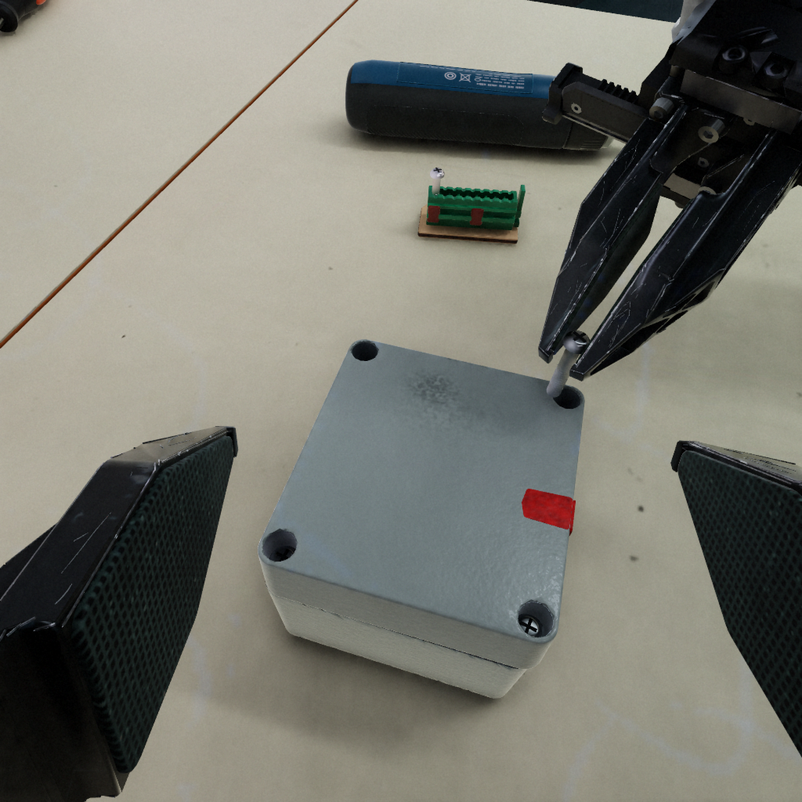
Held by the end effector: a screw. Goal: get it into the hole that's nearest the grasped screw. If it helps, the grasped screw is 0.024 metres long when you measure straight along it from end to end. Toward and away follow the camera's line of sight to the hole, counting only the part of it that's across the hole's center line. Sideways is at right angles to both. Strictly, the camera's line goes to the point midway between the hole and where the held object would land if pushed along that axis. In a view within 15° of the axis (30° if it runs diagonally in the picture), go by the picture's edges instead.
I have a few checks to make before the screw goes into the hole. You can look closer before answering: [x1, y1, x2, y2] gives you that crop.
[500, 320, 610, 430]
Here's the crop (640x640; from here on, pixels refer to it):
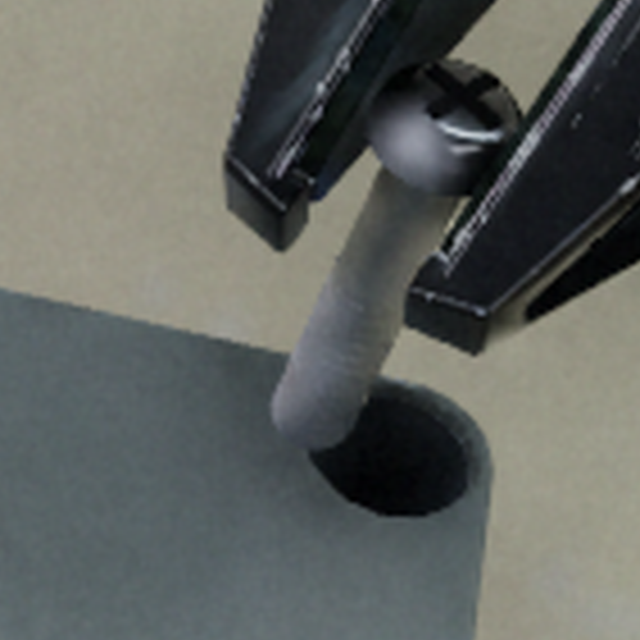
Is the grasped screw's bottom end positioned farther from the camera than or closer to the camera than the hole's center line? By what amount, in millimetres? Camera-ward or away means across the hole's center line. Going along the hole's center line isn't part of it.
3 mm closer
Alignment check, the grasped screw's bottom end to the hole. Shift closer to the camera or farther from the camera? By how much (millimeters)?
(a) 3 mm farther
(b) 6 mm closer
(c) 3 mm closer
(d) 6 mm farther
a
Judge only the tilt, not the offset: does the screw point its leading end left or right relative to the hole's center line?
left
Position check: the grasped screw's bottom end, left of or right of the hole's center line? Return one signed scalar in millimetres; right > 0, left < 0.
-4
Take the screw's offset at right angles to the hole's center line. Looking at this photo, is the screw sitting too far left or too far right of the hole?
It's sitting too far left.
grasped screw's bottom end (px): (306, 425)
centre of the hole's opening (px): (392, 449)
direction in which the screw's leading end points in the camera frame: [-0.09, 0.61, 0.79]
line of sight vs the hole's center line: 42°
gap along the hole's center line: 2 mm
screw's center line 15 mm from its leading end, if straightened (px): (379, 224)
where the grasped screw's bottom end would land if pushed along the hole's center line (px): (295, 455)
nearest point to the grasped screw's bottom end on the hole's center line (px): (403, 419)
